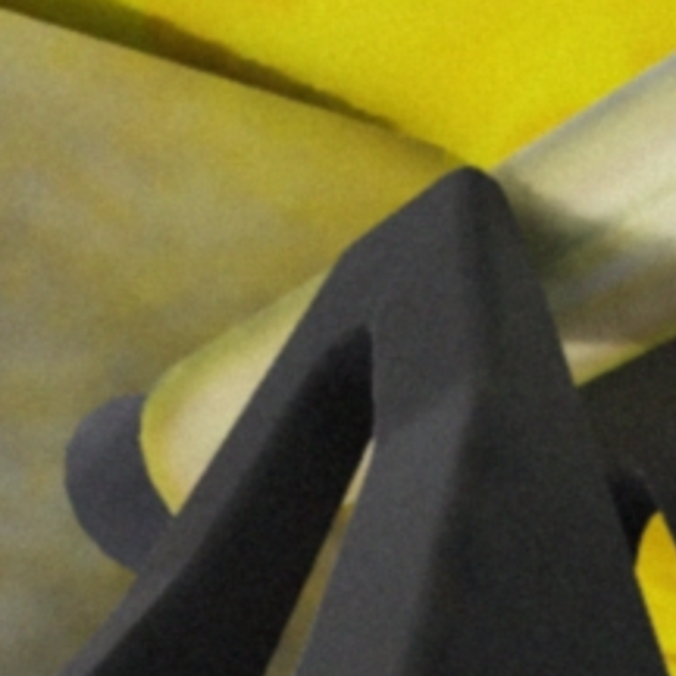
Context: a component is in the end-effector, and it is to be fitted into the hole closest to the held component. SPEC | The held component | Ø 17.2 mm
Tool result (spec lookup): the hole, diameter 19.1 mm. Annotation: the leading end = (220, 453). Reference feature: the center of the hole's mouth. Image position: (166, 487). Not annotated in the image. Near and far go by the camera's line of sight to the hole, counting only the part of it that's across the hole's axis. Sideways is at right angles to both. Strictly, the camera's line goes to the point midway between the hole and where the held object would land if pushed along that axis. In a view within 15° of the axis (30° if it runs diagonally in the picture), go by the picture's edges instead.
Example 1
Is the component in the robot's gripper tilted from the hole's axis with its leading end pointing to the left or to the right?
Left
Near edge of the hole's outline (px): (105, 556)
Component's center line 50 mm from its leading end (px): (633, 221)
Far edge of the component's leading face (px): (270, 396)
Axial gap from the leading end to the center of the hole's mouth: 9.1 mm
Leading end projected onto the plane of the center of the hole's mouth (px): (178, 501)
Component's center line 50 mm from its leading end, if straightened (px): (520, 117)
